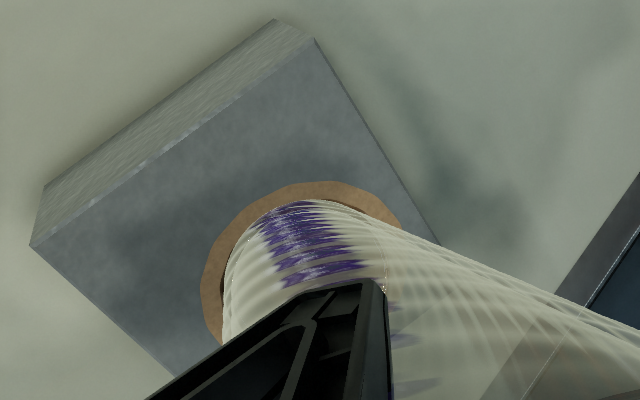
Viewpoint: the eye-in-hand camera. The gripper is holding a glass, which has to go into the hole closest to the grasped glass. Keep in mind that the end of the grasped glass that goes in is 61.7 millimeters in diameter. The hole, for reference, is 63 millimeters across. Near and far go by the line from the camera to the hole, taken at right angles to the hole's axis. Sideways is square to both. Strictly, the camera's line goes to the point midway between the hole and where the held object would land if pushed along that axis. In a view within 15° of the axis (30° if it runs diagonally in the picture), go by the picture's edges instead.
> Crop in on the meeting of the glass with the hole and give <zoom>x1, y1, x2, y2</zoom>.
<zoom>120, 10, 510, 400</zoom>
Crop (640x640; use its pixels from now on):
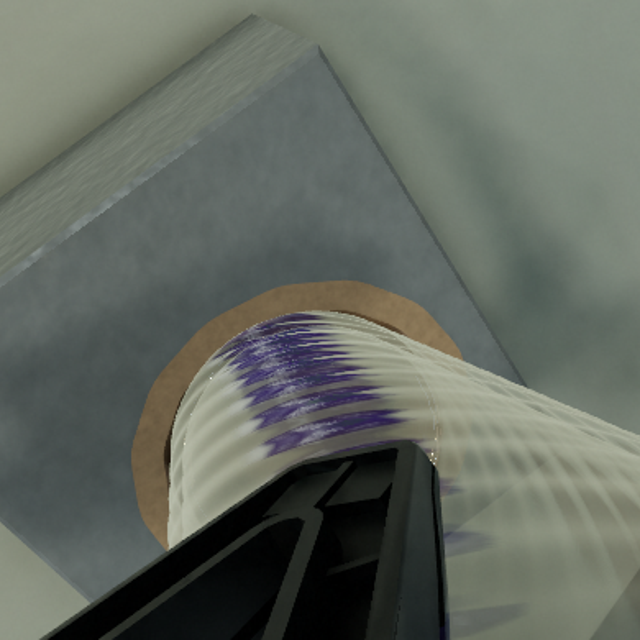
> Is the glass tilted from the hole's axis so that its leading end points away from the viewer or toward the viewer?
away
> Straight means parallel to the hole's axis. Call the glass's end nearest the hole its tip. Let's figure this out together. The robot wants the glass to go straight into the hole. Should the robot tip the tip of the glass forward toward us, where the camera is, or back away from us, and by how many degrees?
Forward toward us, 11.8 degrees.
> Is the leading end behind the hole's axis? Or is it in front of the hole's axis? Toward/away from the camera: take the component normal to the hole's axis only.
in front
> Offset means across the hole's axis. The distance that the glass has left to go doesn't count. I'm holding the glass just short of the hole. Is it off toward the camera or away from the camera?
It's off toward the camera.
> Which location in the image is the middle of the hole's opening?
(311, 446)
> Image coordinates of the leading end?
(309, 444)
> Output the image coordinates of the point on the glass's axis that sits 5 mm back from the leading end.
(314, 453)
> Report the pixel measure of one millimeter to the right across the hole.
4.7
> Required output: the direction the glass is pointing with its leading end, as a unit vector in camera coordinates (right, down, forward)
[-0.23, -0.20, 0.95]
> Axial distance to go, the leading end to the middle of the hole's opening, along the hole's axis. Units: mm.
5.6 mm
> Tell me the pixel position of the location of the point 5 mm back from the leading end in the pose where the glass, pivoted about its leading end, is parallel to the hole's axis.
(316, 457)
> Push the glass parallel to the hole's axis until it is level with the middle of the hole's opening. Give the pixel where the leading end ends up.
(301, 431)
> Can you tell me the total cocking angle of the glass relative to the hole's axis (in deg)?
11.8 degrees
